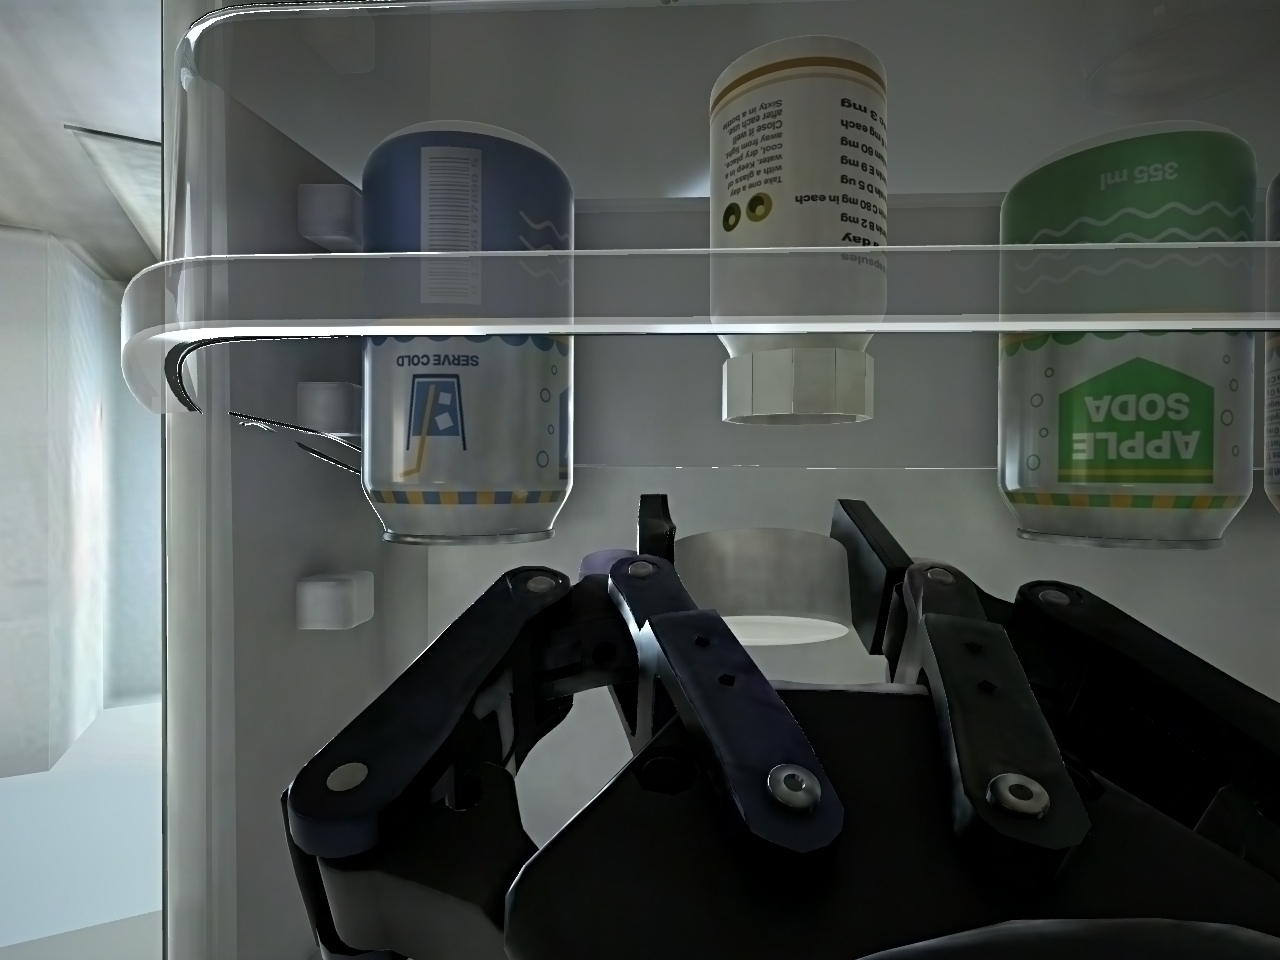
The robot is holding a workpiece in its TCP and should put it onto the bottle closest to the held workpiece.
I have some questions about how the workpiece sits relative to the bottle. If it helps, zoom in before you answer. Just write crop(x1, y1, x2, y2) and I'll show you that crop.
crop(540, 300, 990, 750)
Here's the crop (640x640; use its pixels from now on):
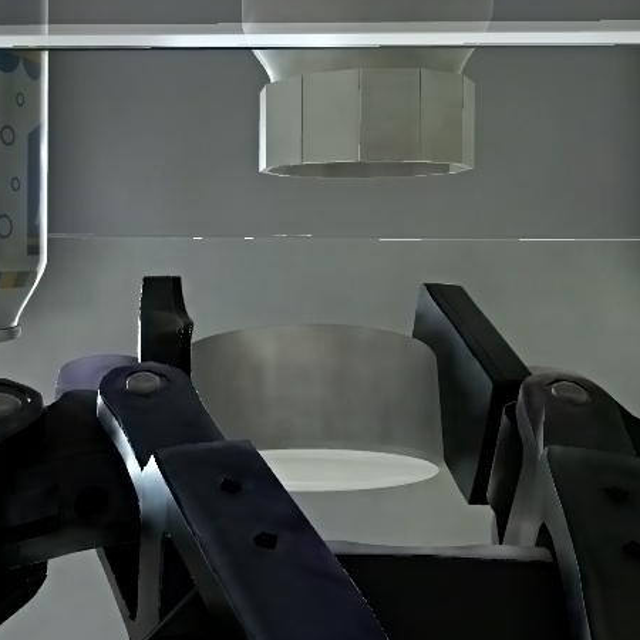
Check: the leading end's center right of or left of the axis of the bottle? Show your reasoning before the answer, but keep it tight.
Leading end at (301, 362), bottle at (363, 171)
Gap along the axis ≈ 33.8 mm
Pushed straight on, it lands at (303, 165)
Its miss has a component of 60.3 px left
Scale that way ≈ 5.77 px/mm
Offset = 60.3 / 5.77 = 10.5 mm
Answer: left
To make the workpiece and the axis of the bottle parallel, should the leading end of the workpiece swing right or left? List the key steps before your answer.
Leading end at (301, 362)
10 mm back along its center line: (303, 420)
If it were straight, that would be at (300, 421)
The difference has a component of 3.6 px right
At about 6.0 px/mm, that's 3.6 / 6.0 = 0.6 mm
Its rear end leans asin(0.6 / 10) = 3° that way, so its leading end points left
Answer: right
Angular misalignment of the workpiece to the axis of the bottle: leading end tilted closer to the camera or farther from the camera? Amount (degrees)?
23° farther
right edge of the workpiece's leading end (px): (435, 359)
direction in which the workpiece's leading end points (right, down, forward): [0.03, -0.93, 0.37]
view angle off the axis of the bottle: 86°
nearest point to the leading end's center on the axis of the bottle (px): (361, 354)
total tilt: 23°
